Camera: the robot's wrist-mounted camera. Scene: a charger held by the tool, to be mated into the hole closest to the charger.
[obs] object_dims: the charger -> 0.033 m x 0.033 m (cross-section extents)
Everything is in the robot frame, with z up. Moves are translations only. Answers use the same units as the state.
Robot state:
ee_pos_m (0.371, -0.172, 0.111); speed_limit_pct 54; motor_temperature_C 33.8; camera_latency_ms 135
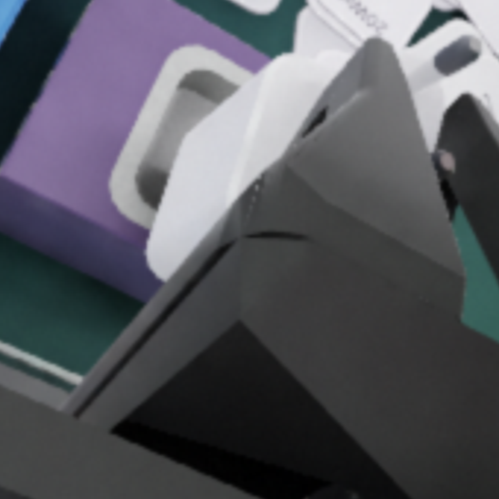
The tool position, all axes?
(0.371, -0.172, 0.111)
